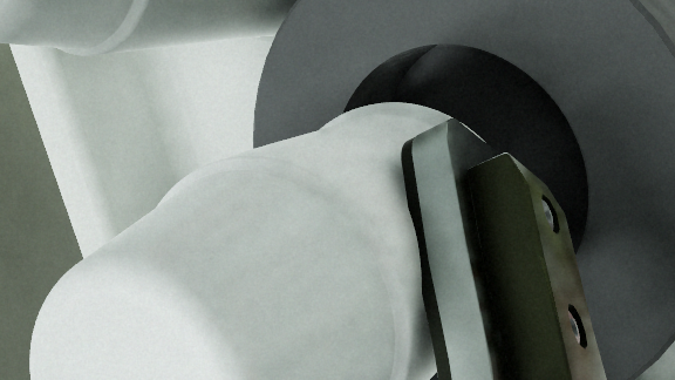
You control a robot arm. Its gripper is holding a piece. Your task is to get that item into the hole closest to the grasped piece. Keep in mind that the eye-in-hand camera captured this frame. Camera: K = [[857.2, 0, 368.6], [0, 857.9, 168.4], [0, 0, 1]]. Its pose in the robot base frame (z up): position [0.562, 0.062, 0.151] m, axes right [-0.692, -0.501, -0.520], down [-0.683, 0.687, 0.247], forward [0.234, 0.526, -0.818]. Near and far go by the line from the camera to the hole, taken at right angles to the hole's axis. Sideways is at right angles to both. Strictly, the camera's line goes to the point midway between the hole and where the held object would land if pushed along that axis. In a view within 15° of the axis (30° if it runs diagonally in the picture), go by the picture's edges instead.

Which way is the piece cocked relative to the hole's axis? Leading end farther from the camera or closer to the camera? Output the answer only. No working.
farther
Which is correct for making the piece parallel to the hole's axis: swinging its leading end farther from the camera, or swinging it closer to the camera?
closer
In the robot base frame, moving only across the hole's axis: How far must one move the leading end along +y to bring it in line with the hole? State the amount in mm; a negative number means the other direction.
-10
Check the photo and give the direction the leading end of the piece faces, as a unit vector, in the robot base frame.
[0.04, 0.15, -0.99]
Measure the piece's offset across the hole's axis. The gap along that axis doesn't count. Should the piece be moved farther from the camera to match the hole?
No
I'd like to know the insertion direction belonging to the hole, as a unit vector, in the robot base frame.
[0.00, 0.00, -1.00]
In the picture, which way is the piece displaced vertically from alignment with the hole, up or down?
Down
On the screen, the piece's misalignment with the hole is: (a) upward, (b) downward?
(b) downward
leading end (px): (400, 231)
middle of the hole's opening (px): (450, 184)
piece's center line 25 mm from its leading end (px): (333, 272)
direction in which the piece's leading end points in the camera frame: [0.41, -0.16, 0.90]
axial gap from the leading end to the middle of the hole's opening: 5 mm
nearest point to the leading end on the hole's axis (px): (436, 192)
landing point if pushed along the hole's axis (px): (414, 222)
